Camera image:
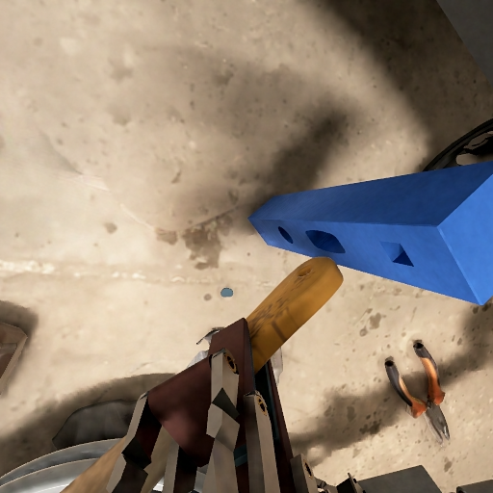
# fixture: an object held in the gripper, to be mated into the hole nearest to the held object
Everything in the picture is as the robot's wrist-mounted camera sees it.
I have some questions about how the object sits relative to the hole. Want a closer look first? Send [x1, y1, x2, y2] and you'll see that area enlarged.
[230, 190, 400, 360]
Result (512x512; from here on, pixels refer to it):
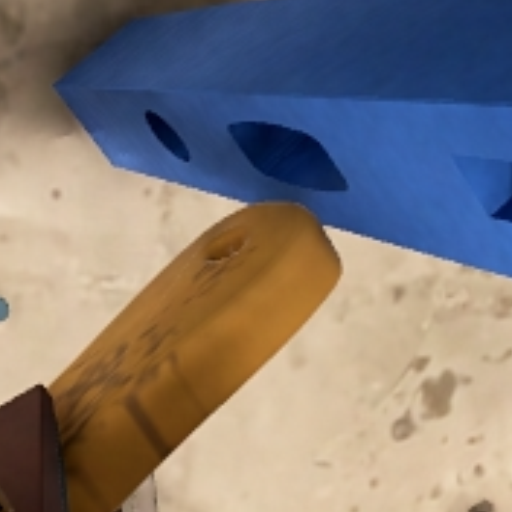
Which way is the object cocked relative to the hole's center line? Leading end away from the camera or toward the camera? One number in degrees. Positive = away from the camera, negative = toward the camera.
16
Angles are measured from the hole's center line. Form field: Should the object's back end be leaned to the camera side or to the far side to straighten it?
The back end should be leaned 16° to the far side.
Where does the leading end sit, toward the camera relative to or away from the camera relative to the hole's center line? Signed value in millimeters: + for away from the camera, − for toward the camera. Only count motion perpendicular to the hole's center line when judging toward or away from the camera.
4.5
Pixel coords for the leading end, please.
(294, 227)
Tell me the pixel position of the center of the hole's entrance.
(283, 155)
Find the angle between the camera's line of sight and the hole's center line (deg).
70
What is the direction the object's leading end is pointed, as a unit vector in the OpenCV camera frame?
[0.70, -0.58, 0.42]
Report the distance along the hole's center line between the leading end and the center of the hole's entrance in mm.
7.6 mm
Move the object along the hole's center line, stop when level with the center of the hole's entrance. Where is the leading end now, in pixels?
(320, 204)
